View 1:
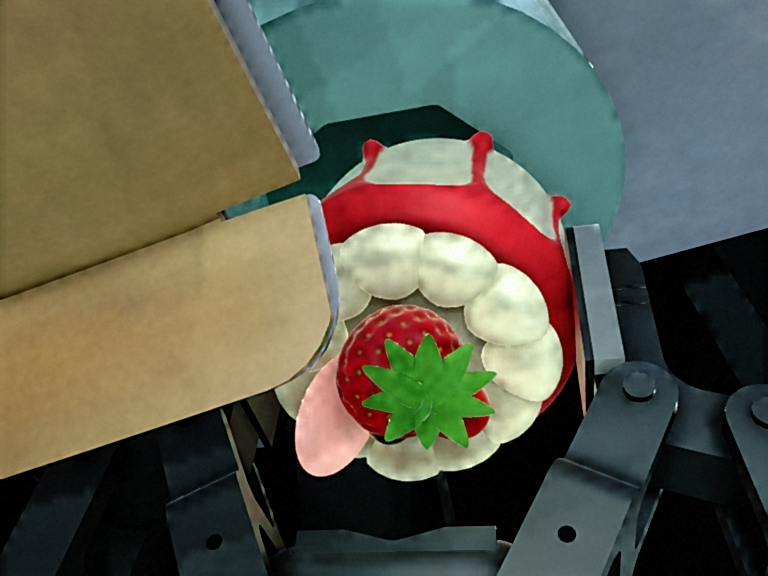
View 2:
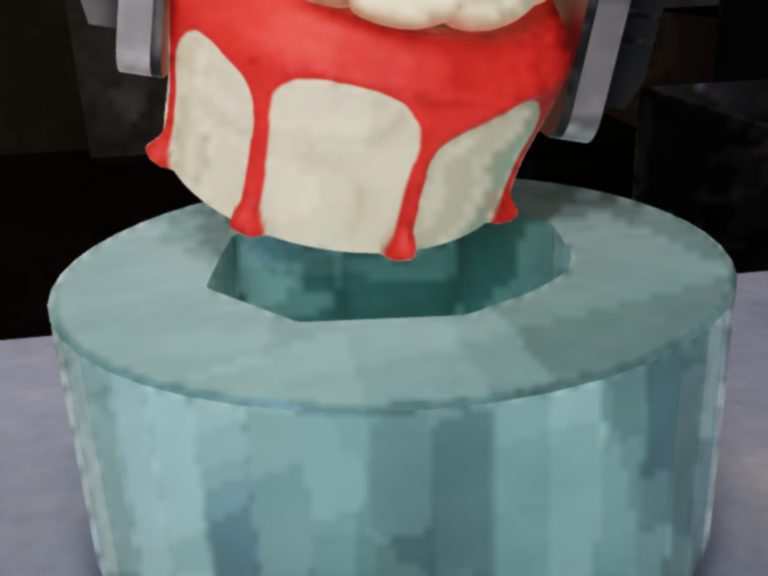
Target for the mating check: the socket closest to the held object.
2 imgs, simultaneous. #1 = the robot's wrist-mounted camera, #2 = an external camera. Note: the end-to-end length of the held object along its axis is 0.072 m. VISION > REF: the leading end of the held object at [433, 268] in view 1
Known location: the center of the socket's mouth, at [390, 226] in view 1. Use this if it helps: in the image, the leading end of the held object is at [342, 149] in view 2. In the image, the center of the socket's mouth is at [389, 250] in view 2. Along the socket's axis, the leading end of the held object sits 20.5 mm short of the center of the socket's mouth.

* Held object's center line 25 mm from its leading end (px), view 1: [423, 321]
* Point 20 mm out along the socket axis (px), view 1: [401, 278]
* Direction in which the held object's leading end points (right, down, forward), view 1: [0.14, -0.48, 0.87]
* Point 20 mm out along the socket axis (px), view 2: [384, 147]
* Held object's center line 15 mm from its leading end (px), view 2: [356, 73]
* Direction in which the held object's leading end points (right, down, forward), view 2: [-0.20, 0.77, 0.60]
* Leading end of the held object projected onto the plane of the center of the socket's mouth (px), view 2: [348, 254]
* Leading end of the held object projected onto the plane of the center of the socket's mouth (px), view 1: [419, 215]

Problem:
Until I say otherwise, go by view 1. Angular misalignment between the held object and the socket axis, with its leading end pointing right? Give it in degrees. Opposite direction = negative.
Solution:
12

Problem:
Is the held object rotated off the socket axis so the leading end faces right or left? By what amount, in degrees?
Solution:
Right, 12°

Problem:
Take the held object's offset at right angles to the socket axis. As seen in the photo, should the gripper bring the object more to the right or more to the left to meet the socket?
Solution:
It should bring it more to the left.

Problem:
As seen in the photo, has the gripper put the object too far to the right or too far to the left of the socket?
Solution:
It has put it too far to the right.

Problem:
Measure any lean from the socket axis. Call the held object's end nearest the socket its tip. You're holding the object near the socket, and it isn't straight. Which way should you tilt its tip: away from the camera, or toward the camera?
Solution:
toward

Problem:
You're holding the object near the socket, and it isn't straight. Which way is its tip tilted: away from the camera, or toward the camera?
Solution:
away

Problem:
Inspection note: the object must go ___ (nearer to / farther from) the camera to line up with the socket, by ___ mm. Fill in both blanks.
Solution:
Farther from, 1 mm

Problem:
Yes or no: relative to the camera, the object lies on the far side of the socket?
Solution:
No
